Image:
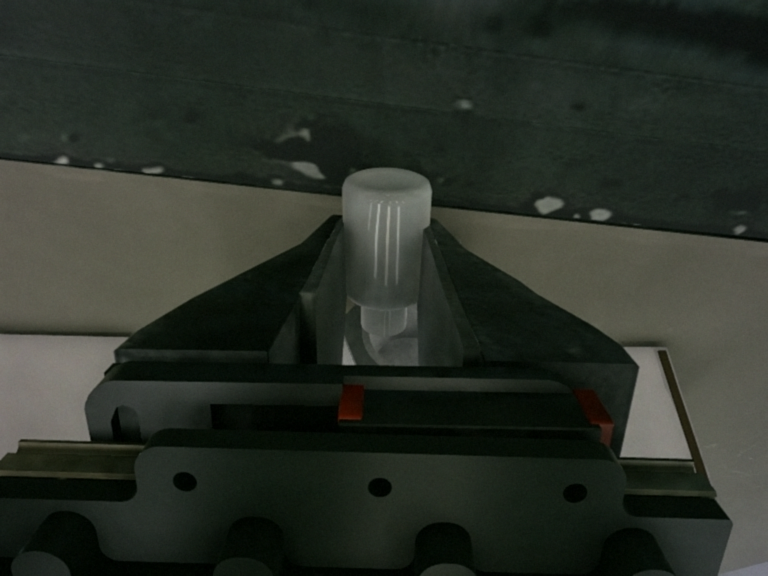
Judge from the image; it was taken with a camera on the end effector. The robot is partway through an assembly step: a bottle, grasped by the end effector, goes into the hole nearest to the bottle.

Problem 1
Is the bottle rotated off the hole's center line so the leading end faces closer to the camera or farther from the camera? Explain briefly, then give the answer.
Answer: If it were straight, the bottle would be seen about 31° from end-on
It's seen about 57° from end-on
Its back end leans 57 - 31 = 26° farther from the camera, so its leading end points closer to the camera
Answer: Closer
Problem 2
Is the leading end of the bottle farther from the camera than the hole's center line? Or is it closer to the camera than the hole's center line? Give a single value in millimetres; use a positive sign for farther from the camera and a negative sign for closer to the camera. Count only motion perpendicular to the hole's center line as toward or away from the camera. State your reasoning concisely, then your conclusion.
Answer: Leading end at (383, 323), hole at (413, 331)
Gap along the axis ≈ 7.0 mm
Pushed straight in, it lands at (383, 336)
Its miss has a component of 6.8 px closer to the camera
Scale that way ≈ 3.15 px/mm
Offset = 6.8 / 3.15 = 2.2 mm
Answer: -2.2
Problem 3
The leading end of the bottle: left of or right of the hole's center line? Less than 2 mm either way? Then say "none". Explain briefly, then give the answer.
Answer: Leading end at (383, 323), hole at (413, 331)
Gap along the axis ≈ 7.0 mm
Pushed straight in, it lands at (383, 336)
Its miss has a component of 29.3 px left
Scale that way ≈ 3.62 px/mm
Offset = 29.3 / 3.62 = 8.1 mm
Answer: Left
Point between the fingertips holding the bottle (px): (384, 272)
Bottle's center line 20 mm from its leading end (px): (385, 256)
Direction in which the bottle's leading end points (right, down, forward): [-0.02, 0.87, 0.50]
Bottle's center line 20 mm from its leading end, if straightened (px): (384, 280)
